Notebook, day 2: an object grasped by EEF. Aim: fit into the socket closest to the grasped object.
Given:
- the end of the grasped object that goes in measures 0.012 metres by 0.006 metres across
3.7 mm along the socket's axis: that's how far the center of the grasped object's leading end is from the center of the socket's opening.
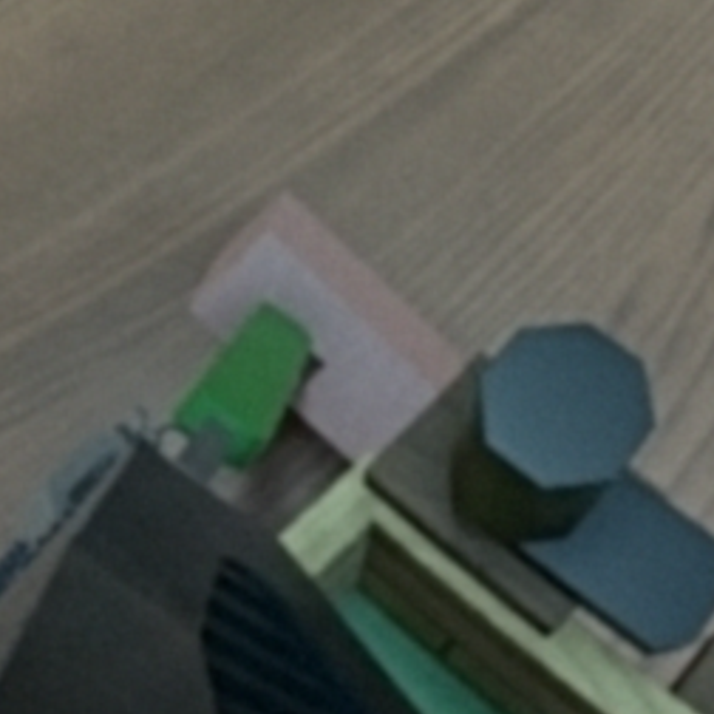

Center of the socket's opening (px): (287, 354)
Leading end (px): (280, 329)
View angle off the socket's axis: 18 degrees
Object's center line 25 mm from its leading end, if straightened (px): (269, 371)
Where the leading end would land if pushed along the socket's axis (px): (281, 323)

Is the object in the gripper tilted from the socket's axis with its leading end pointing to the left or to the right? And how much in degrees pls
Right, 4 degrees

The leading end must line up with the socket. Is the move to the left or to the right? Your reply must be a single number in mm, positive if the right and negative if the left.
2.3

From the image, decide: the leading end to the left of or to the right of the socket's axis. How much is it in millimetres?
Left, 2.3 mm

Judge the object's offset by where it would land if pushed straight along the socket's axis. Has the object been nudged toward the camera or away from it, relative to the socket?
Toward it

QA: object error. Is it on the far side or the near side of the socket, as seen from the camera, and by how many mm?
Near side, 5.7 mm

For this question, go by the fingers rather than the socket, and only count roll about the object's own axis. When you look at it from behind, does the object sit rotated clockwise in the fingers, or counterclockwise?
counterclockwise

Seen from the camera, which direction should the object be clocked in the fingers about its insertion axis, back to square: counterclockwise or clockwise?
clockwise

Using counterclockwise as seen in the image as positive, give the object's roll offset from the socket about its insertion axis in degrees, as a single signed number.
7

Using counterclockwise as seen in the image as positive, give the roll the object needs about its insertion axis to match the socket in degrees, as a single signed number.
-7

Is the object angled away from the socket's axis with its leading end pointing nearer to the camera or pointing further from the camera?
Further

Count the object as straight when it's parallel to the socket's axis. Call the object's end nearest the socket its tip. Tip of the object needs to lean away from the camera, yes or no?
No
